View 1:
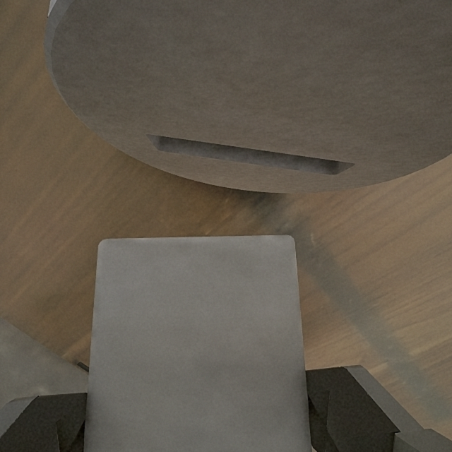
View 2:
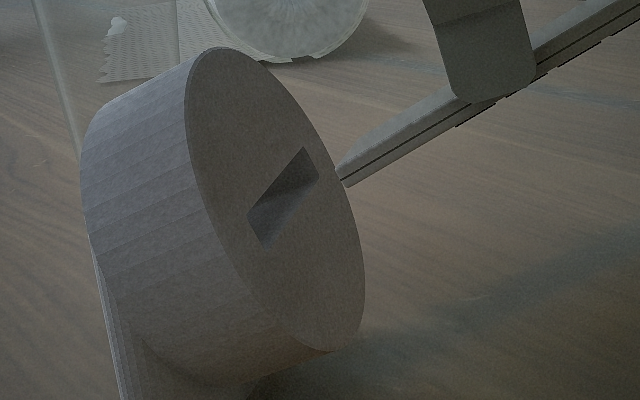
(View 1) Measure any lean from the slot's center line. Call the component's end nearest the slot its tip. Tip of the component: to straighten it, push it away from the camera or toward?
Toward
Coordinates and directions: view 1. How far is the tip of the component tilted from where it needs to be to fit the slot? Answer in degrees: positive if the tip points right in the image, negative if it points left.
-8.2°
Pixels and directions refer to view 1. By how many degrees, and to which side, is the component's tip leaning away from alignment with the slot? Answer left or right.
8.2 degrees, left
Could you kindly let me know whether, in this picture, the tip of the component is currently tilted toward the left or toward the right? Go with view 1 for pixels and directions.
The tip is tilted toward the left.
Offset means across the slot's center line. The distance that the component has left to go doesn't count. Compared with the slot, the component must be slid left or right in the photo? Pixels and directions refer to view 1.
Right
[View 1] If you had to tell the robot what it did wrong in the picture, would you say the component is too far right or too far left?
I'd say it's too far left.
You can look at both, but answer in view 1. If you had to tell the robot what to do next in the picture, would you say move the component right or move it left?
I'd say move it right.
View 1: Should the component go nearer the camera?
No
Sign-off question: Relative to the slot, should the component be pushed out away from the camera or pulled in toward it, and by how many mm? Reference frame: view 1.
Out away from the camera, 2.9 mm
